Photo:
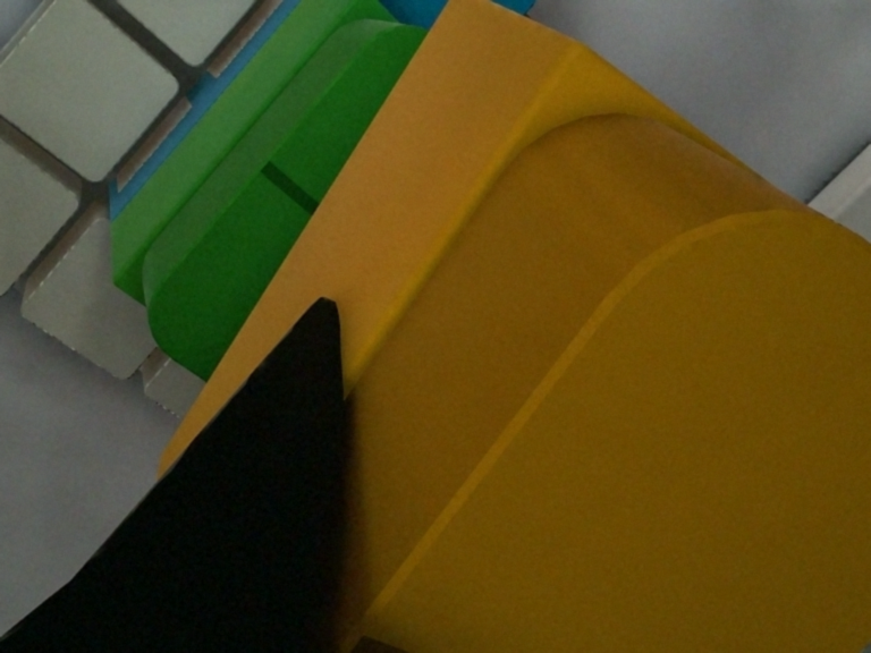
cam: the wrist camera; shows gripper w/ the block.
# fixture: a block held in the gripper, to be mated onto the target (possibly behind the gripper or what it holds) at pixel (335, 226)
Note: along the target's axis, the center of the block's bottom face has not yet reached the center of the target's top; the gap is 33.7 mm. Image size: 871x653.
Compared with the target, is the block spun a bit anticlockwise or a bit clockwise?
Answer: anticlockwise
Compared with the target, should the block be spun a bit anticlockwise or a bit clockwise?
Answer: clockwise
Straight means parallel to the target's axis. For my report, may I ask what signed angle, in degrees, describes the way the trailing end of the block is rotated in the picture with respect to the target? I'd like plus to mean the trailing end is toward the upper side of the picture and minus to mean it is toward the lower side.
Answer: -4°
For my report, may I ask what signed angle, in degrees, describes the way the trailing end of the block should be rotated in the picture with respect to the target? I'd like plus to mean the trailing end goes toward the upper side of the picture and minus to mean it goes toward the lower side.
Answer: +4°
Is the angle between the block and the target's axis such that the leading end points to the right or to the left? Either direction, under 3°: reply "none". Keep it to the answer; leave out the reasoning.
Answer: right
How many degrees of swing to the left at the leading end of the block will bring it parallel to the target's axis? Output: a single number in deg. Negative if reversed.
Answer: 10
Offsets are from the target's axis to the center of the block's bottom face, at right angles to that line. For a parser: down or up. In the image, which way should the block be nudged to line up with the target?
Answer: up
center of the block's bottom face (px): [409, 306]
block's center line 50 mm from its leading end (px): [522, 627]
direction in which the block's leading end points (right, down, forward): [-0.17, -0.42, 0.89]
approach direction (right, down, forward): [-0.33, -0.34, 0.88]
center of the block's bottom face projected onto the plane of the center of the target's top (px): [339, 231]
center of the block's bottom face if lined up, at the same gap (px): [404, 299]
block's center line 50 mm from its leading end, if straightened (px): [650, 561]
